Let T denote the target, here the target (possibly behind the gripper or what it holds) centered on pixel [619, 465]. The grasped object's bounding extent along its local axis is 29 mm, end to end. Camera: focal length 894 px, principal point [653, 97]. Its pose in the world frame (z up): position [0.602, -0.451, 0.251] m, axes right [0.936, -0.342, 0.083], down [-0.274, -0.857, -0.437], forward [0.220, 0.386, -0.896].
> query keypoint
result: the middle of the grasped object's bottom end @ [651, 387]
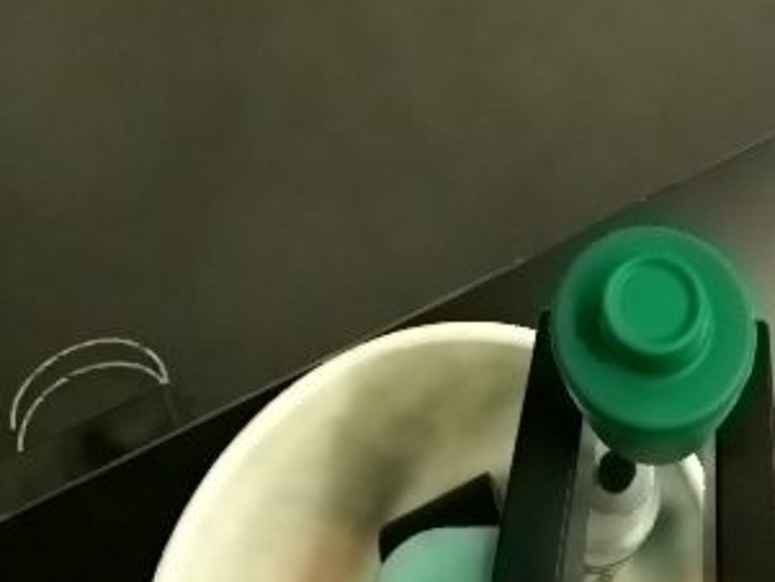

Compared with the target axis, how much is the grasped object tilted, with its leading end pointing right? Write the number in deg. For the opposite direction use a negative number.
4.4
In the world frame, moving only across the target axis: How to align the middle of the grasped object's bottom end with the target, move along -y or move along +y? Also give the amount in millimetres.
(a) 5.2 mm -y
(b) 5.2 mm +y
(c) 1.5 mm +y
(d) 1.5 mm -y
a
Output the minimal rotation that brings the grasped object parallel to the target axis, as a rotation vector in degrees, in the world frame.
[8, 2, 0]
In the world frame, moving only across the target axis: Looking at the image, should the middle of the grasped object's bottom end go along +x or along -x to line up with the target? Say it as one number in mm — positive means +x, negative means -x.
-4.1
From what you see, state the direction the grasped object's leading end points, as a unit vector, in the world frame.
[0.03, -0.15, -0.99]
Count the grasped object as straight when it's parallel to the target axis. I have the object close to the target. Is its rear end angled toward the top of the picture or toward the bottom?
Top
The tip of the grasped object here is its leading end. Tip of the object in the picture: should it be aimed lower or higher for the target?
higher
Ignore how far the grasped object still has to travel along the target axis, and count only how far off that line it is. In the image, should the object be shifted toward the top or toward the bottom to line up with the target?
Toward the bottom
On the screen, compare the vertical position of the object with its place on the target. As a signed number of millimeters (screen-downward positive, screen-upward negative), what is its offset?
-6.3 mm
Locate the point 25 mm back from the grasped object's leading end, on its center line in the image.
[652, 307]
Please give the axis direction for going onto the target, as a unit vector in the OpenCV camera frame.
[-0.08, 0.44, 0.90]
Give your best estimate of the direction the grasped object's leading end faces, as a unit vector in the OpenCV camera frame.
[-0.01, 0.55, 0.83]
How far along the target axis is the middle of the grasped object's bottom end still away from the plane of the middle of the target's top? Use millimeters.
Can't tell exactly when looking along the axis: probably 22 to 36 mm. A side view would settle it.
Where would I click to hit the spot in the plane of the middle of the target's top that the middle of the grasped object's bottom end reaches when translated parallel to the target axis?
[635, 415]
